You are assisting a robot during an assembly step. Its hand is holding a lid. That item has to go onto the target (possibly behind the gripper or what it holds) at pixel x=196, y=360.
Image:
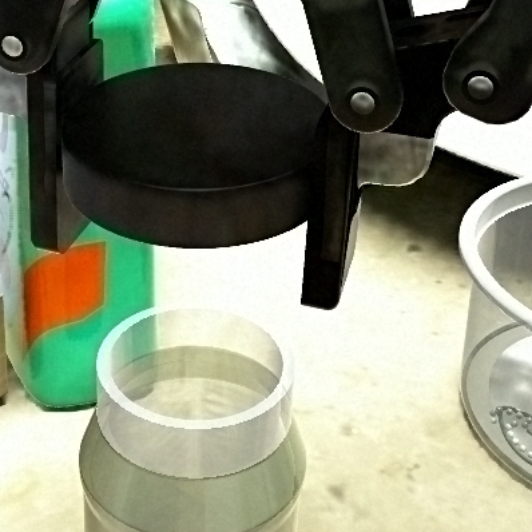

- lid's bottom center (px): (199, 173)
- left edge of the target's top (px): (95, 357)
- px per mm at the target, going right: 4.9
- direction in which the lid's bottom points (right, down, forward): [-0.02, 0.90, 0.43]
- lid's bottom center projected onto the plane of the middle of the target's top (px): (193, 368)
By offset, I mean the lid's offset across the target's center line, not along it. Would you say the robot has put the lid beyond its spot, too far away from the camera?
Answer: No
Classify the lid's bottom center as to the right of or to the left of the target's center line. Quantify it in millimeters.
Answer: left, 0.6 mm
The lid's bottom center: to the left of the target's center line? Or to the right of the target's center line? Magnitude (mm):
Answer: left, 0.6 mm
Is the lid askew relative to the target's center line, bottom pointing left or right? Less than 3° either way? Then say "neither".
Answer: neither
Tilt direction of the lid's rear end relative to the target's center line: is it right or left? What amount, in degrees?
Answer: left, 1.4°
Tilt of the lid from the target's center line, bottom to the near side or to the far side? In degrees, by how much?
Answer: far side, 1.4°
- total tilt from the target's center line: 2.0°
